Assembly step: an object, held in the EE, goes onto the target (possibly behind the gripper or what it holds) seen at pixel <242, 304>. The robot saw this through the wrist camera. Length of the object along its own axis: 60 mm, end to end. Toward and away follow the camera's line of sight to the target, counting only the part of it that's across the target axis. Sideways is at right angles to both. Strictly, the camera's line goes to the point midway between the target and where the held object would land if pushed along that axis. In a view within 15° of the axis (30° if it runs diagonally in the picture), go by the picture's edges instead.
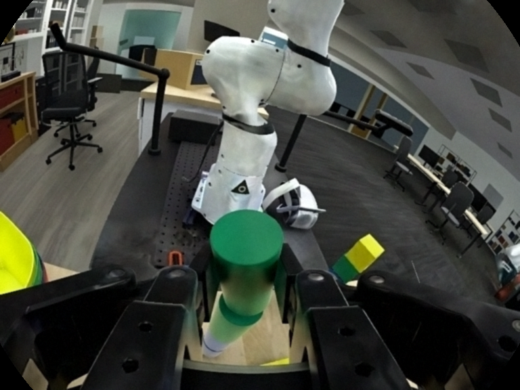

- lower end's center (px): [247, 294]
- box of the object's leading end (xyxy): [223, 274, 270, 316]
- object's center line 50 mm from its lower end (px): [246, 248]
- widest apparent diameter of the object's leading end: 47 px
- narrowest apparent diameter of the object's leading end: 41 px
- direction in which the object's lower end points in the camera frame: [-0.04, 0.78, 0.62]
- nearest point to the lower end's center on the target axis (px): [244, 300]
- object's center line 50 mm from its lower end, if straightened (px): [277, 248]

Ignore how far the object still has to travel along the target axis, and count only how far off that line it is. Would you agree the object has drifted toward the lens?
No

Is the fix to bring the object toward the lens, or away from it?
Toward the lens, 5.0 mm.

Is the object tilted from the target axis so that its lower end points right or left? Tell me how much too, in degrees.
right, 13°

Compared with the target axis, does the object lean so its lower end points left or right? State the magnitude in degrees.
right, 13°

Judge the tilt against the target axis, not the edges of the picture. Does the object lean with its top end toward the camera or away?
toward
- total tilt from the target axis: 16°
